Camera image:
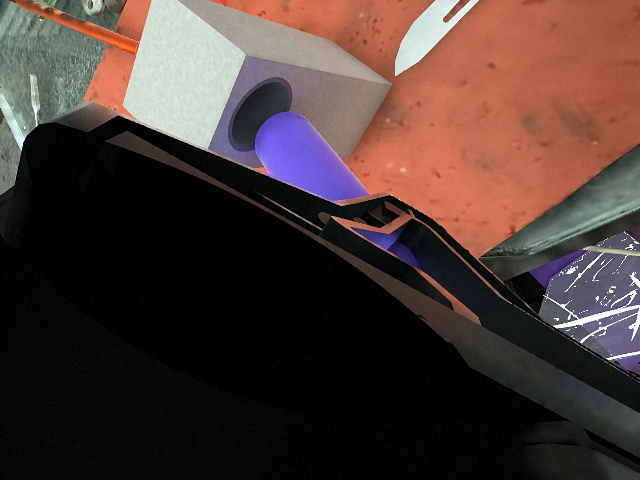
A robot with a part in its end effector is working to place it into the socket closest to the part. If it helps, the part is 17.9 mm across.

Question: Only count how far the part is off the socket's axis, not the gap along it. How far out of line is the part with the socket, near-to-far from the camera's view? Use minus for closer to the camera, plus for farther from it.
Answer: +10.7 mm

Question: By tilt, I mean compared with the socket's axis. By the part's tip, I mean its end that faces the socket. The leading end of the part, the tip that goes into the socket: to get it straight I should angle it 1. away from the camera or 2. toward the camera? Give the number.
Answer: 2

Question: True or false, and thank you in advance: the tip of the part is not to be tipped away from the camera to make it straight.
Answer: True

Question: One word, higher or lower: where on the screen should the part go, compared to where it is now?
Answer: higher

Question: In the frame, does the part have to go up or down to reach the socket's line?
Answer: It has to go up in the frame.

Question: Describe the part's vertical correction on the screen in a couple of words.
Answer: Move it up
